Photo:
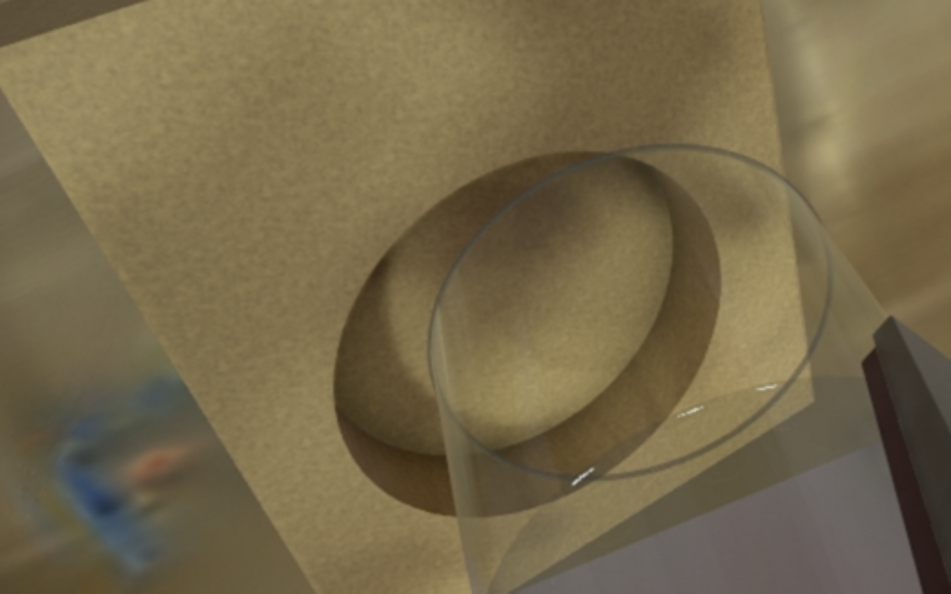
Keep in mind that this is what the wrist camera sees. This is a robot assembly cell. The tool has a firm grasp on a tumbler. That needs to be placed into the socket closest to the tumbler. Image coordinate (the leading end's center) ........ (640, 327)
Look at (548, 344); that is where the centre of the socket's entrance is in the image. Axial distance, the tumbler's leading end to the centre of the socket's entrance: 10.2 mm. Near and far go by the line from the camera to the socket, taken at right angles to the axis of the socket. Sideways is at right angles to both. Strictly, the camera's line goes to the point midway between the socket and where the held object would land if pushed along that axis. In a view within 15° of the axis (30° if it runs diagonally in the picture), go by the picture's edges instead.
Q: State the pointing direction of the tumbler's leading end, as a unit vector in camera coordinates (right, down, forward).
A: [-0.27, -0.47, 0.84]
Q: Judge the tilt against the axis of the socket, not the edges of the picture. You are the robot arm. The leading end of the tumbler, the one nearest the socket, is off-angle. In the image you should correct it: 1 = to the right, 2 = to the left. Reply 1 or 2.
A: 2
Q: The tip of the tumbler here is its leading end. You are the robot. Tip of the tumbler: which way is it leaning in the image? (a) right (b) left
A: a
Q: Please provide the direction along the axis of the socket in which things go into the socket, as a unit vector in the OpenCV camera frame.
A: [-0.49, -0.36, 0.79]
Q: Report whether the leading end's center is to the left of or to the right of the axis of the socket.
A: right
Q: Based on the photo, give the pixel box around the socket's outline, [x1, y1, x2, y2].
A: [335, 151, 720, 517]
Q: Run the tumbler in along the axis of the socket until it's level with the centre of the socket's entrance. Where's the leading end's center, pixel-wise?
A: (614, 298)
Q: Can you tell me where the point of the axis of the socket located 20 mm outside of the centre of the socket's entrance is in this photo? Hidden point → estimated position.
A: (597, 408)
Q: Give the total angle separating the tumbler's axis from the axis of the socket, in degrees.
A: 14
